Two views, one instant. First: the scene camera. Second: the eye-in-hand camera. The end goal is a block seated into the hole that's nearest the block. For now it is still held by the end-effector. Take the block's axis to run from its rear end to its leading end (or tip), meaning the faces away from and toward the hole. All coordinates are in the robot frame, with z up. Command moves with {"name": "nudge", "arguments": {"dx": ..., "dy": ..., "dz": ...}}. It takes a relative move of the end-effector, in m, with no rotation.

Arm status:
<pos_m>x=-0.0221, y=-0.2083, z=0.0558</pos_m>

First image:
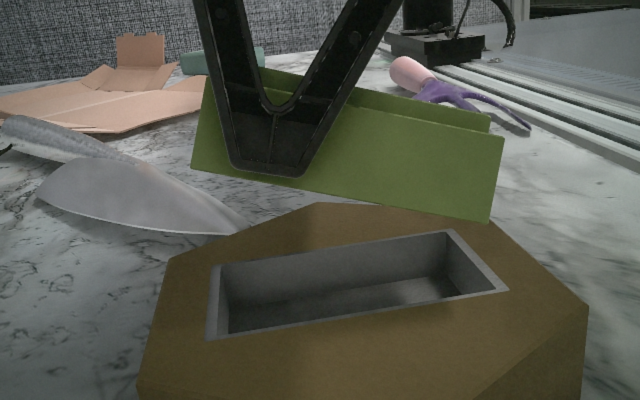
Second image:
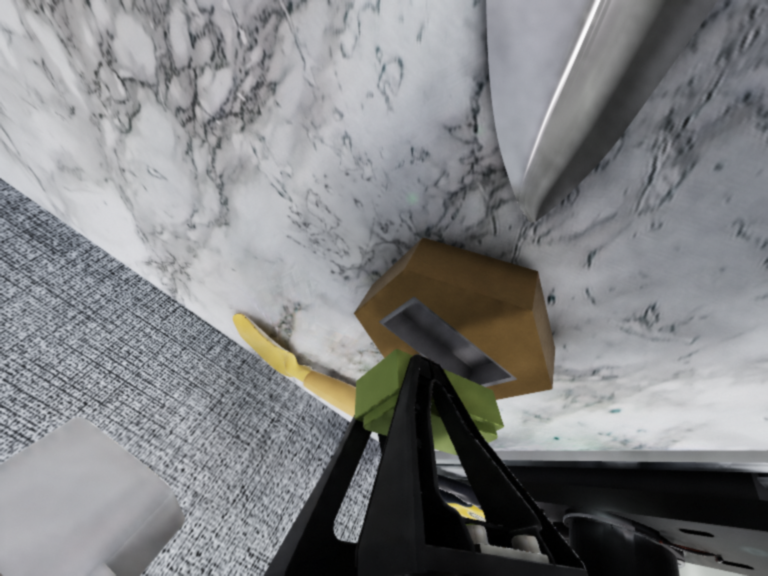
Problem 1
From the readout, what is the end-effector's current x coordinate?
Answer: -0.0221
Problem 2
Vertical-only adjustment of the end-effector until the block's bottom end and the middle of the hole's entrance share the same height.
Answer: {"name": "nudge", "arguments": {"dx": 0.0000, "dy": 0.0000, "dz": -0.0233}}
